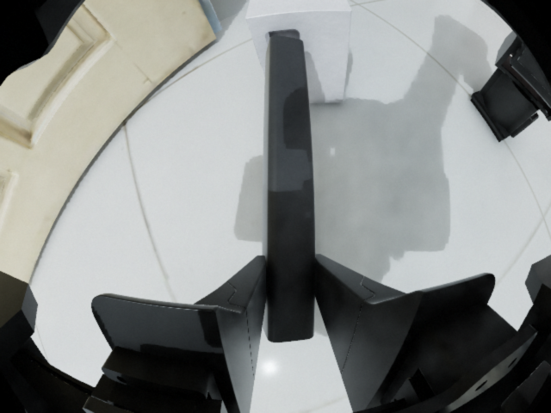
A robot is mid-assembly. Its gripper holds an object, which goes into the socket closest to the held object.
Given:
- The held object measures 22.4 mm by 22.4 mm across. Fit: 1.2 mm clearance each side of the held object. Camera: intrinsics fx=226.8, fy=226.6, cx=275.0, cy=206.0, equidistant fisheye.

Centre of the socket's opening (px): (283, 43)
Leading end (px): (284, 48)
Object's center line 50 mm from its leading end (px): (285, 105)
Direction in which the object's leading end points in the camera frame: [0.00, -0.99, 0.15]
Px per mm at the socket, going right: 1.4
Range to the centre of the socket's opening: 18.1 cm
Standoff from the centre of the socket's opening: 15.3 mm
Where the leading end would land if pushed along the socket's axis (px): (283, 36)
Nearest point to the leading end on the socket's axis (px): (283, 55)

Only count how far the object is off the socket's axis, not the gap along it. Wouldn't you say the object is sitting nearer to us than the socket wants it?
Yes

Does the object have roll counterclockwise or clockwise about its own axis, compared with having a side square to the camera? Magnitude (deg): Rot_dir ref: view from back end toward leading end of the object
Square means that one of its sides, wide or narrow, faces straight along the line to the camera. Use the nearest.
Clockwise, 15°

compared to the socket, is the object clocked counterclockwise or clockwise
clockwise

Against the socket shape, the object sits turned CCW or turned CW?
CW

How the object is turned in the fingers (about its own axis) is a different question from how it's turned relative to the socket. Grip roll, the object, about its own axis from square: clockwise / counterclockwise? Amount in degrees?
Clockwise, 10°

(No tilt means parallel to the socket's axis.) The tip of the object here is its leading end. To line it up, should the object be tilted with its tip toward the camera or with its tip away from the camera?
Tilt it 4° with its tip away from the camera.

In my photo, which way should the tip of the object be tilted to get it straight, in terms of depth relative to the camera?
Away from the camera
